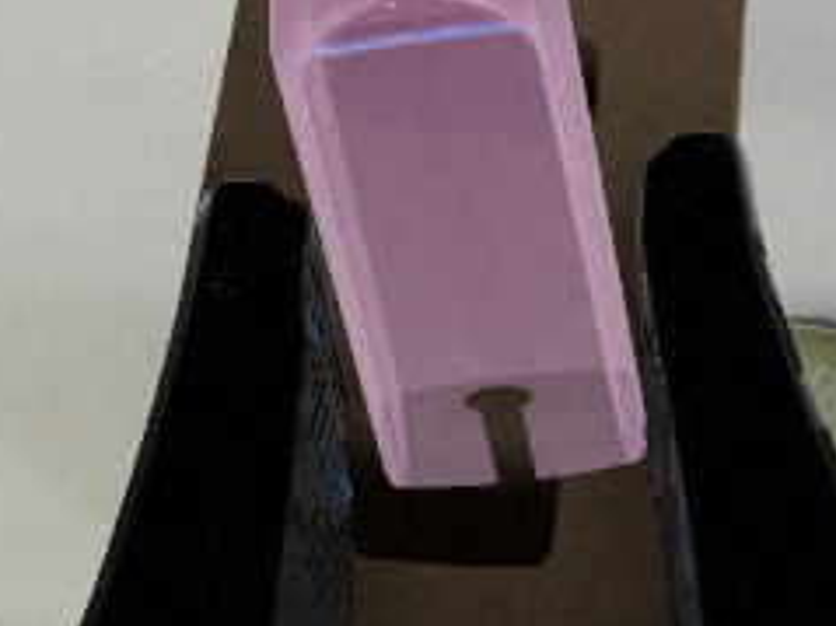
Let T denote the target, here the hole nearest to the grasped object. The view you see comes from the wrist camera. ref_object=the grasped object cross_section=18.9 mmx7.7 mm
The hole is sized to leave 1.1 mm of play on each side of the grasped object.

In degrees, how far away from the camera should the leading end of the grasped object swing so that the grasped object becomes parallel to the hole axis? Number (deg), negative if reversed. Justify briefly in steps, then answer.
Leading end at (512, 428)
50 mm back along its center line: (445, 128)
If it were straight, that would be at (450, 107)
The difference has a component of 19.1 px nearer to the camera
At about 17.08 px/mm, that's 19.1 / 17.08 = 1.1 mm
Its back end leans asin(1.1 / 50) = 1° that way, so its leading end points further from the camera
=> -1

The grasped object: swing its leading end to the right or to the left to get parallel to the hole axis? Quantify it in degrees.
1° left

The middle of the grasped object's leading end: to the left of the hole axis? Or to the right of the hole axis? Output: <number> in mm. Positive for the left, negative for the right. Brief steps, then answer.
Leading end at (512, 428), hole at (411, 493)
Gap along the axis ≈ 2.8 mm
Pushed straight in, it lands at (515, 441)
Its miss has a component of 113.1 px to the right
Scale that way ≈ 13.88 px/mm
Offset = 113.1 / 13.88 = 8.1 mm
=> -8.1

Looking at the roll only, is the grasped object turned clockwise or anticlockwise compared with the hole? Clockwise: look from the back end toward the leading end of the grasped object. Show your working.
Across its leading end, its midline runs from (381, 442) to (644, 413)
Matched to the hole, that would run from (382, 416) to (645, 439)
So it's rolled about 12° anticlockwise
=> Anticlockwise

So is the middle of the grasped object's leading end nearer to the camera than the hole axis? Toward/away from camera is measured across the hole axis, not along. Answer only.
No

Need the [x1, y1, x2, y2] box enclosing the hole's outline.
[264, 423, 558, 567]

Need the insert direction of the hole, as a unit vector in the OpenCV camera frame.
[0.10, 0.52, 0.85]

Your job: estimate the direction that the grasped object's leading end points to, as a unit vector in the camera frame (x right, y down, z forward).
[0.10, 0.50, 0.86]
